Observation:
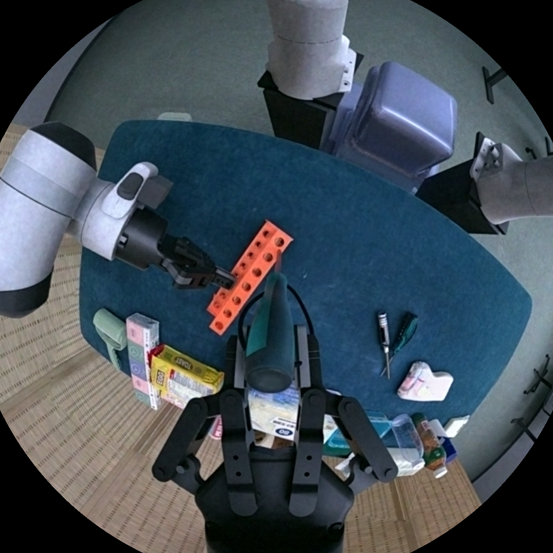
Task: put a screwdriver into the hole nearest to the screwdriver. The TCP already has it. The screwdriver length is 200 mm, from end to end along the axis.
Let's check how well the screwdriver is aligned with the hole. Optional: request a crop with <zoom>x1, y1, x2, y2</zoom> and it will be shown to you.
<zoom>200, 220, 300, 320</zoom>
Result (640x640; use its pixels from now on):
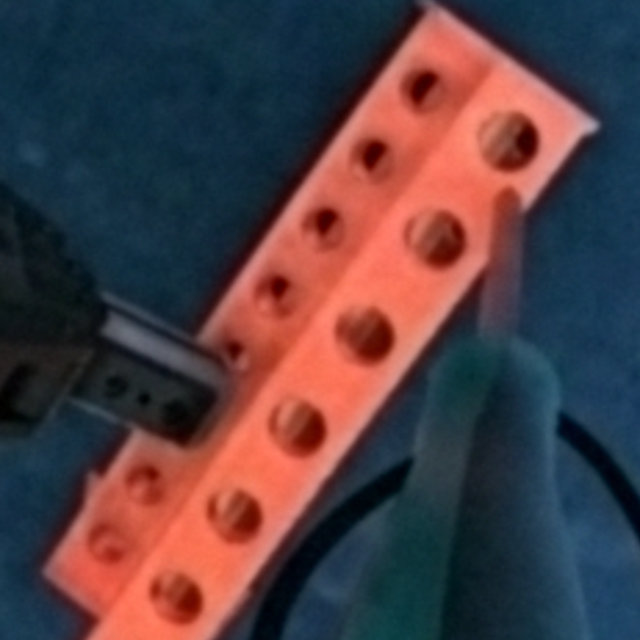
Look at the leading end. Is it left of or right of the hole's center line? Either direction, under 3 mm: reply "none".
none
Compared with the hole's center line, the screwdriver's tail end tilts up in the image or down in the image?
down
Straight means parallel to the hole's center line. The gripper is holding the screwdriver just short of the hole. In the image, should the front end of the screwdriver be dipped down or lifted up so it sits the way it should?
down
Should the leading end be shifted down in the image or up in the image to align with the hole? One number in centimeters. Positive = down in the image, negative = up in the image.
-0.97
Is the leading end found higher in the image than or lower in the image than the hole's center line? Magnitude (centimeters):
lower, 0.97 cm
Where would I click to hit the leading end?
(509, 190)
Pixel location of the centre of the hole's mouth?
(507, 141)
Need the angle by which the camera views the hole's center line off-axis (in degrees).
5°
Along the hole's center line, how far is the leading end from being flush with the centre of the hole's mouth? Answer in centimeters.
Unclear from nearly end-on: roughly 0.00 to 2.70 cm. A look from the side would settle it.
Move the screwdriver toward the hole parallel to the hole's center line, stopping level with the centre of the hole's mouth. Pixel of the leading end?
(510, 189)
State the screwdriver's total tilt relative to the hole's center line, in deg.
15°
